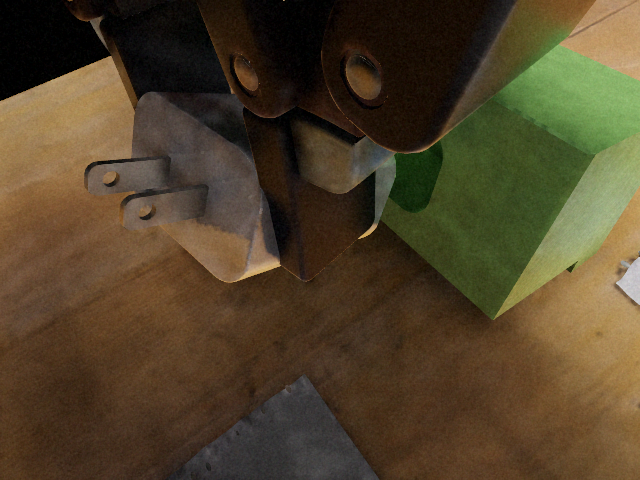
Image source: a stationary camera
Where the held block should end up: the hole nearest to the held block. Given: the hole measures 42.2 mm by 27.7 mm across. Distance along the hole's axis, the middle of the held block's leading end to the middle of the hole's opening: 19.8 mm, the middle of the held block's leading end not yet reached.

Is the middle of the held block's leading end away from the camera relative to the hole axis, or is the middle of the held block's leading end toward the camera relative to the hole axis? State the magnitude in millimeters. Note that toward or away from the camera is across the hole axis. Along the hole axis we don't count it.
0 mm

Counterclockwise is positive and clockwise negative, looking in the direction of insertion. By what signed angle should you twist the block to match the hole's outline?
-5°

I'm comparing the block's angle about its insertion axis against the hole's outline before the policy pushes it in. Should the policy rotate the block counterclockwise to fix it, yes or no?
No.

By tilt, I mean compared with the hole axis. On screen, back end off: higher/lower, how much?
Higher, 7°

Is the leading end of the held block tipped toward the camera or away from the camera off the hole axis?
away

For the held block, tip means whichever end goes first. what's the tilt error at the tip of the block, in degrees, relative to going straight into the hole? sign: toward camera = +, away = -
-17°
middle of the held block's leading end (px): (324, 165)
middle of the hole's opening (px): (380, 143)
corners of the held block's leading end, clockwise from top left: (282, 86), (406, 149), (368, 249), (262, 177)
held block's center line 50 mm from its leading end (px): (144, 190)
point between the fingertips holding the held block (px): (260, 202)
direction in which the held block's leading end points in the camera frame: [0.66, -0.21, 0.72]
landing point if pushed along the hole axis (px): (381, 145)
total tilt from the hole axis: 19°
